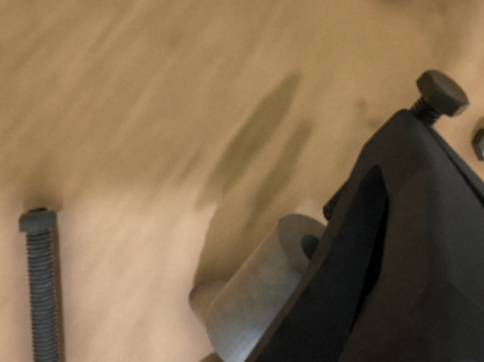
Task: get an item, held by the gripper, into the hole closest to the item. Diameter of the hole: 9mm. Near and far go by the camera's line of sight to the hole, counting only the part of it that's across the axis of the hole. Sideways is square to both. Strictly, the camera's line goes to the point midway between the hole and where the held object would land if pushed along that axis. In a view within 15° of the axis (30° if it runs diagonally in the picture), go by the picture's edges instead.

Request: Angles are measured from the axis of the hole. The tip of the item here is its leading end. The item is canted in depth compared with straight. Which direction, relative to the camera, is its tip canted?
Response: Away from the camera

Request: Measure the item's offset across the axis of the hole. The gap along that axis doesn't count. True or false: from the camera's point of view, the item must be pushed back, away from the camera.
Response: False
